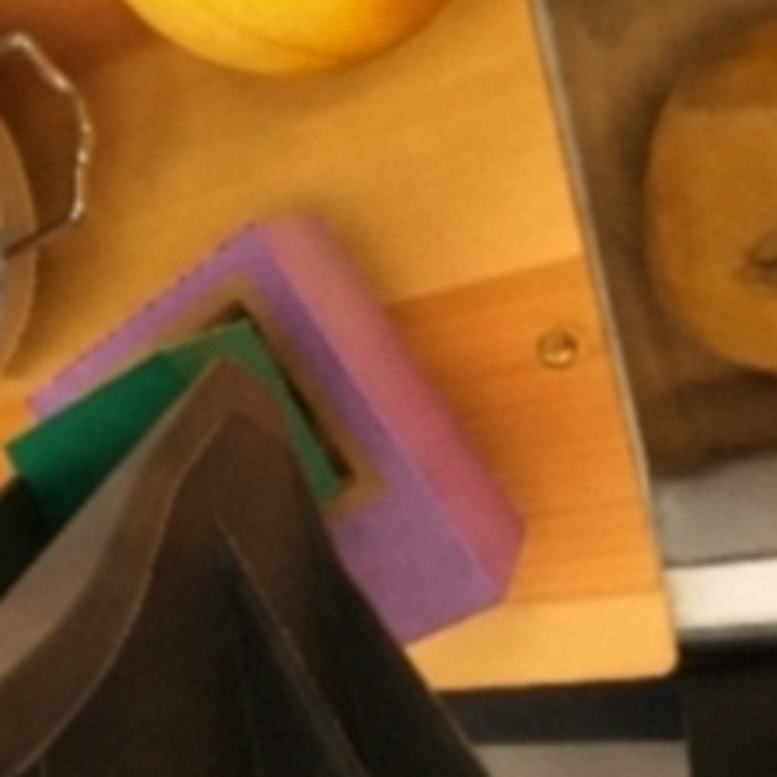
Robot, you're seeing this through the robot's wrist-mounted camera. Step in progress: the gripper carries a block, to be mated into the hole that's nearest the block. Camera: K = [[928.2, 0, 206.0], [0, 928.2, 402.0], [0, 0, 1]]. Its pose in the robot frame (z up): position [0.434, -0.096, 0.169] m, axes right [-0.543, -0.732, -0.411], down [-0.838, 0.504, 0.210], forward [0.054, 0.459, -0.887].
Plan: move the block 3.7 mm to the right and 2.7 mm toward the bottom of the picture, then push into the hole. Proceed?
Not yet. That move goes the wrong way. Twist the block 5° anticlockwise, as seen from its tail end. Shift the block 3.7 mm to the left and 2.7 mm toward the bottom of the picture. Then slide it straight in.

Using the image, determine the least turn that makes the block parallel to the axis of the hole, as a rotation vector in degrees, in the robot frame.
[0, 1, 0]

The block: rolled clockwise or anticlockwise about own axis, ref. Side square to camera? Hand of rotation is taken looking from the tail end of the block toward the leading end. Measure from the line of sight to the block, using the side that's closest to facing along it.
clockwise

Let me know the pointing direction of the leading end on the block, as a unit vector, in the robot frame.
[0.01, 0.00, -1.00]

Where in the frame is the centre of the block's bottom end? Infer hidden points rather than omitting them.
(218, 441)

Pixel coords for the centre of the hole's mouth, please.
(217, 443)

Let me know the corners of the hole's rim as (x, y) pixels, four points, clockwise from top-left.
(90, 407), (238, 297), (360, 482), (198, 576)

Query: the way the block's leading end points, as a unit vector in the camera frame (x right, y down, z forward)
[0.41, -0.22, 0.89]

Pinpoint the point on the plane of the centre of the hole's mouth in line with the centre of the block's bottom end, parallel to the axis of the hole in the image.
(238, 429)
